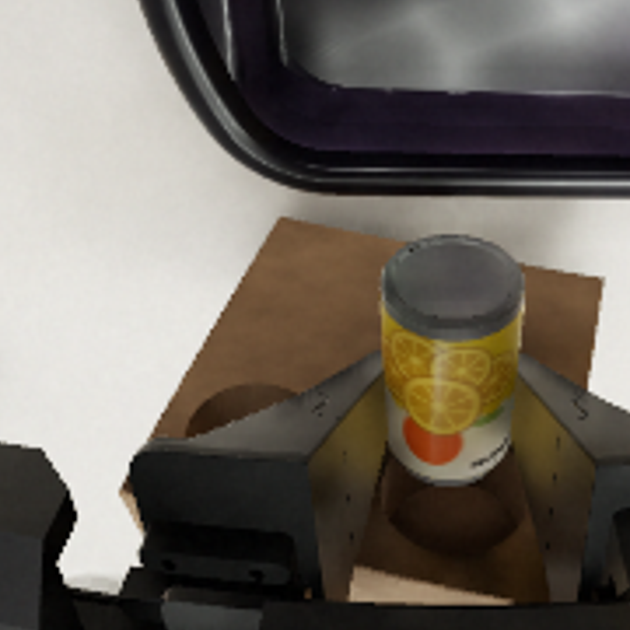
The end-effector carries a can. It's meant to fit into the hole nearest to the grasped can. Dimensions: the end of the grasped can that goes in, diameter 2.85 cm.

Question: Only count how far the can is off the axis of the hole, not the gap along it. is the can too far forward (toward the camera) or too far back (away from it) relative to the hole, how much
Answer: too far back, 11 mm
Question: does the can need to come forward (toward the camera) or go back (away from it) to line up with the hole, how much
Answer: forward, 11 mm
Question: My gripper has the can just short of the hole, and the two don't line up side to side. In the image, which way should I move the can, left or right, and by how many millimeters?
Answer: Right, 2 mm
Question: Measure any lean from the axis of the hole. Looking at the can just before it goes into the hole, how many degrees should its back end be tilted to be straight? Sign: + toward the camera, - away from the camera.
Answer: +5°
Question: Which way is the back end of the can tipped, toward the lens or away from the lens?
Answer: Away from the lens
